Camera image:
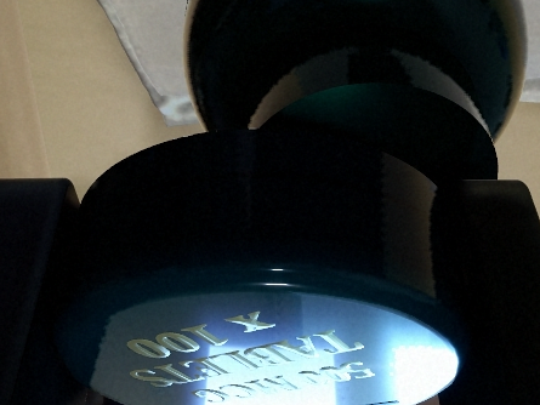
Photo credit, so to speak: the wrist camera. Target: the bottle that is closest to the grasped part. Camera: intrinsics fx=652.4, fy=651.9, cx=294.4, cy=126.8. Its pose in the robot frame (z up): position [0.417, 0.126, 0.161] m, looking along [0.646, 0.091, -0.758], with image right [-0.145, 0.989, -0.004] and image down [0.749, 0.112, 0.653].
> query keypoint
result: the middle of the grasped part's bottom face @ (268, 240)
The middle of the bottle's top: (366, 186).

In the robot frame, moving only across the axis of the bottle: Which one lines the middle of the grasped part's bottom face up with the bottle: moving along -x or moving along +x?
-x
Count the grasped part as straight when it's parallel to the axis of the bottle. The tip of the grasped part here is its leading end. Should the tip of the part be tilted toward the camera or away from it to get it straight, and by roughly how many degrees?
Away from the camera, 10°
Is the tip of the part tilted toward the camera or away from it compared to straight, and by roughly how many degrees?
Toward the camera, 10°
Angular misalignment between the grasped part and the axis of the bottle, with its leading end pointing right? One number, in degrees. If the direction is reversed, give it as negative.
1
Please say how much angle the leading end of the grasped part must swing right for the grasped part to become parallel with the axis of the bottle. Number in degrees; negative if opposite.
-1
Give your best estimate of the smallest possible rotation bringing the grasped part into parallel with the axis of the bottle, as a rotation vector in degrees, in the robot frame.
[1, -10, 0]
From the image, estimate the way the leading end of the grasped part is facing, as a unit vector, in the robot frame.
[-0.17, -0.02, -0.99]
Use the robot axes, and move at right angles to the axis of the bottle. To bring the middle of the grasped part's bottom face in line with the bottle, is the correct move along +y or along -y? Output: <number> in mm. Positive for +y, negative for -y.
11.1
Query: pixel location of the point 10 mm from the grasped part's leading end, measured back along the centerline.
(264, 330)
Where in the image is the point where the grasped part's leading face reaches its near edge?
(249, 123)
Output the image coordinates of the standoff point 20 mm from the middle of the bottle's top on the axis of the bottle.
(383, 339)
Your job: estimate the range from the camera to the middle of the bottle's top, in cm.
7.7 cm
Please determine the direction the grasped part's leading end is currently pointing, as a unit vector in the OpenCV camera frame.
[0.01, -0.77, 0.64]
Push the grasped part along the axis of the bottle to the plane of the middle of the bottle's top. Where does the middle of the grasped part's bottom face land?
(270, 187)
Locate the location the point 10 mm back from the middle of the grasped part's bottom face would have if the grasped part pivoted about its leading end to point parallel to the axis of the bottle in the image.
(264, 322)
